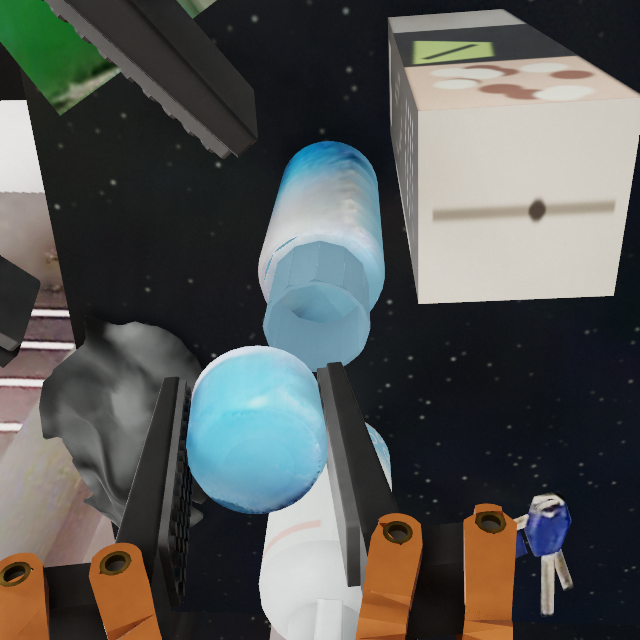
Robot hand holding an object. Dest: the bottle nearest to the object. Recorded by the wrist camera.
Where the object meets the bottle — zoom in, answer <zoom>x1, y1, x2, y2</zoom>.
<zoom>90, 210, 390, 510</zoom>
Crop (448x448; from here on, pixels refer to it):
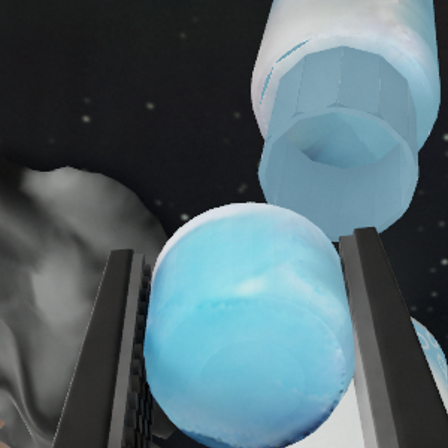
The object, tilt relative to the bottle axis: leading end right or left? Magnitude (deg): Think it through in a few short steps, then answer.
Leading end at (249, 289)
30 mm back along its center line: (251, 377)
If it were straight, that would be at (228, 393)
The difference has a component of 21.2 px right
At about 5.73 px/mm, that's 21.2 / 5.73 = 3.7 mm
Its rear end leans asin(3.7 / 30) = 7° that way, so its leading end points left
So: Left, 7 deg
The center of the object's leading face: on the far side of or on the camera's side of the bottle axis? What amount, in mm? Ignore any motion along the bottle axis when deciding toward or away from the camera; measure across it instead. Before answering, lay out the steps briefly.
Leading end at (249, 289), bottle at (337, 176)
Gap along the axis ≈ 15.9 mm
Pushed straight on, it lands at (258, 244)
Its miss has a component of 78.4 px away from the camera
Scale that way ≈ 3.99 px/mm
Offset = 78.4 / 3.99 = 19.6 mm
So: Far side, 19.6 mm
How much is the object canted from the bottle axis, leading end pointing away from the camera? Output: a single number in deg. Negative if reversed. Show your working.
If it were straight, the object would be seen about 38° from end-on
It's seen about 30° from end-on
Its rear end leans 38 - 30 = 8° towards the camera, so its leading end points away from the camera
So: +8
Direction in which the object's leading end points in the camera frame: [-0.10, -0.40, 0.91]
